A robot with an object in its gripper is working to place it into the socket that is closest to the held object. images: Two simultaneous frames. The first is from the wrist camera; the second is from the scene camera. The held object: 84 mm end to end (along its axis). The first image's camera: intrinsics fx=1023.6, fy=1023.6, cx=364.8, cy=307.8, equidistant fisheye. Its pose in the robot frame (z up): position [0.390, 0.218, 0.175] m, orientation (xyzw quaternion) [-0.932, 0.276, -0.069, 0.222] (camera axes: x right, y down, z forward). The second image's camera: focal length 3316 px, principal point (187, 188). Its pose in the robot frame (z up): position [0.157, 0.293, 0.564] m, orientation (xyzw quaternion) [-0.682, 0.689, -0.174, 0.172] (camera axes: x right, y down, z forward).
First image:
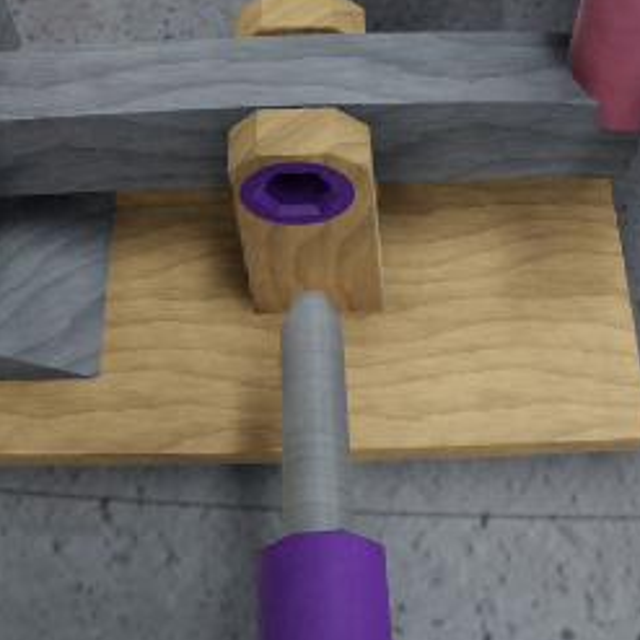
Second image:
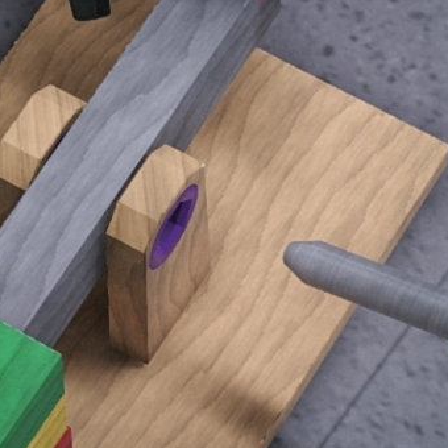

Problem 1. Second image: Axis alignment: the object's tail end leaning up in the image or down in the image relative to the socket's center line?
Up

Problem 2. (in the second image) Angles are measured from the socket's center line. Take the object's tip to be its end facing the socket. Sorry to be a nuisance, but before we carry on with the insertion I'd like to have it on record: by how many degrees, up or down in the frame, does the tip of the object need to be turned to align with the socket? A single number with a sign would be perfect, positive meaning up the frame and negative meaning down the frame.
+6°

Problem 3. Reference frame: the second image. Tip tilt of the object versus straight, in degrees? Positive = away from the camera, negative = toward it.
+9°

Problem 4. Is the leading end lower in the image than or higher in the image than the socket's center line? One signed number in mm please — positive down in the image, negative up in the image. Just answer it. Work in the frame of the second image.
-5

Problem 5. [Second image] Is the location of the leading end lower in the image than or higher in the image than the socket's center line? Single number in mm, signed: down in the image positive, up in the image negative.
-5

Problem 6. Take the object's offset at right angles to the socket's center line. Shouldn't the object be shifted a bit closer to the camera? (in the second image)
No

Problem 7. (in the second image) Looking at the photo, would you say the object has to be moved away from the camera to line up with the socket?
Yes

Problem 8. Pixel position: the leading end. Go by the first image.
(310, 299)

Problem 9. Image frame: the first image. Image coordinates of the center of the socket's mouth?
(297, 193)

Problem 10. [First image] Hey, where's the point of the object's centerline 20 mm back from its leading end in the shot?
(315, 431)

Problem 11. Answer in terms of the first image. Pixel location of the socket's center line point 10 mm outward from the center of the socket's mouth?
(297, 252)

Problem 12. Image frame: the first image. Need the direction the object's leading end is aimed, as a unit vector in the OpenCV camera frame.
[-0.06, -0.79, 0.61]

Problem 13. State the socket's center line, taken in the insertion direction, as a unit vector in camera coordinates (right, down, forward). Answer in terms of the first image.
[-0.03, -0.89, 0.45]

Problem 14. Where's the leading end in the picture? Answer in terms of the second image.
(287, 252)

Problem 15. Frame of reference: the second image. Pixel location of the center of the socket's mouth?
(172, 226)

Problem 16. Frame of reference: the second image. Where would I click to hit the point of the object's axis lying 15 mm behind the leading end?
(364, 282)

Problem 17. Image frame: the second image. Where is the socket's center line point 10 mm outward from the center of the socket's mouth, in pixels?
(221, 252)

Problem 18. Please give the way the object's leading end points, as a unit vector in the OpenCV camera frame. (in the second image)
[-0.86, -0.33, 0.39]

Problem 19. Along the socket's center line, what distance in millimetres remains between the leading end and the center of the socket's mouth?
22 mm

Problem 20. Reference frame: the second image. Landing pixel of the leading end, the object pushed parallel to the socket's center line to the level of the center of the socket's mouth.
(178, 195)

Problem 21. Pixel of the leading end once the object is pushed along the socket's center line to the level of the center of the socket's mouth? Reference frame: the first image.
(309, 161)

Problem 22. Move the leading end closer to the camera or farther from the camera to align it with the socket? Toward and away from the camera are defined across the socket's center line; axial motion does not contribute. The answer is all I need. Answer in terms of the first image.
Farther

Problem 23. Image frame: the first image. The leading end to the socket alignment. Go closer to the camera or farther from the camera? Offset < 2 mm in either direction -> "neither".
Farther

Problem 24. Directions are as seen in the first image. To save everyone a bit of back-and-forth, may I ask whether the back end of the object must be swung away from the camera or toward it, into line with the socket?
Away

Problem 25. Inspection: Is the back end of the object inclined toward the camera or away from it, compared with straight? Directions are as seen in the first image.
The back end is inclined 11° toward the camera.

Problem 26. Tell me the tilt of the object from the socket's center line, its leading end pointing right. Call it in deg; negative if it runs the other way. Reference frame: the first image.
-1

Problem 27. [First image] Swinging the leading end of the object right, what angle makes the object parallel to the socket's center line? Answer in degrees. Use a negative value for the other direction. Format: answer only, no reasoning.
1
